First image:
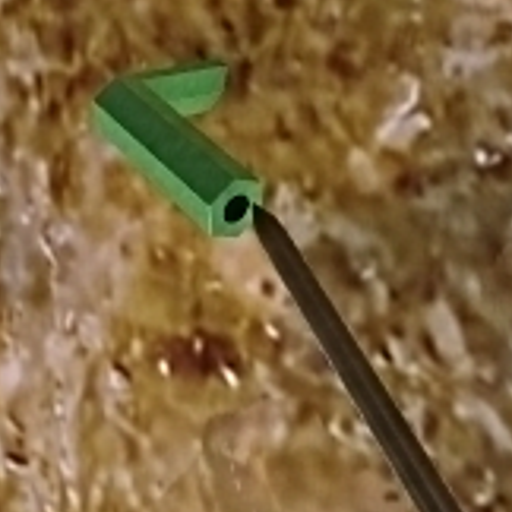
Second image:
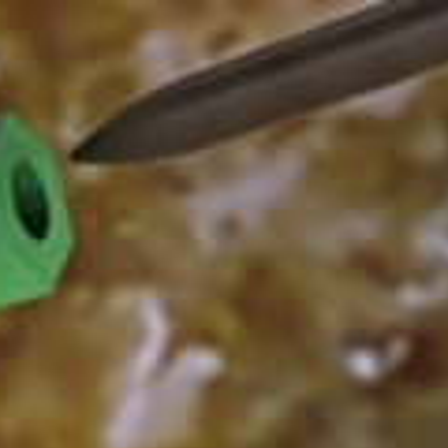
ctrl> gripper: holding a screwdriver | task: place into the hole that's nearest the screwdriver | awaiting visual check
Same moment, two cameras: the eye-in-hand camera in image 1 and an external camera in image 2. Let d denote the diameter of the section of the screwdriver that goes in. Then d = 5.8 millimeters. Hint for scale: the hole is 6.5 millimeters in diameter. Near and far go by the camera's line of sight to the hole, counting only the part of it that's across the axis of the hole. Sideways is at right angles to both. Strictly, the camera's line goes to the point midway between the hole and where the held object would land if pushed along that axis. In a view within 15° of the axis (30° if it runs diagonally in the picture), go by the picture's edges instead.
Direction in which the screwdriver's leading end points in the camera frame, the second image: [-0.64, 0.13, 0.75]
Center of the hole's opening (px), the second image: [30, 201]
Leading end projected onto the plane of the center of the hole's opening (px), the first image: [242, 195]
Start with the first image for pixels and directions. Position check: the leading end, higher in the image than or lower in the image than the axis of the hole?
Higher
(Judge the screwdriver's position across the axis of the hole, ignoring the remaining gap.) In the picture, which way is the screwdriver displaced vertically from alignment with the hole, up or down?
Up
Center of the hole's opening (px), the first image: [236, 208]
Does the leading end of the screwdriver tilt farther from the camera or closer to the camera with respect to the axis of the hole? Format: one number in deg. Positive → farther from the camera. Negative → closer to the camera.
11
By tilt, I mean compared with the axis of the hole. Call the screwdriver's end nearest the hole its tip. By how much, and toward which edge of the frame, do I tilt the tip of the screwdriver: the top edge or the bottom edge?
12° toward the bottom edge
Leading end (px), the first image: [253, 204]
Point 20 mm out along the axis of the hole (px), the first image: [298, 264]
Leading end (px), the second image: [74, 157]
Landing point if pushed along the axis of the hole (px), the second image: [32, 169]
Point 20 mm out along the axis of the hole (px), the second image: [271, 132]
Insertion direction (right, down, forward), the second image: [-0.82, 0.16, 0.55]
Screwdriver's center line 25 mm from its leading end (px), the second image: [336, 62]
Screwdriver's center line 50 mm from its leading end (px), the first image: [360, 381]
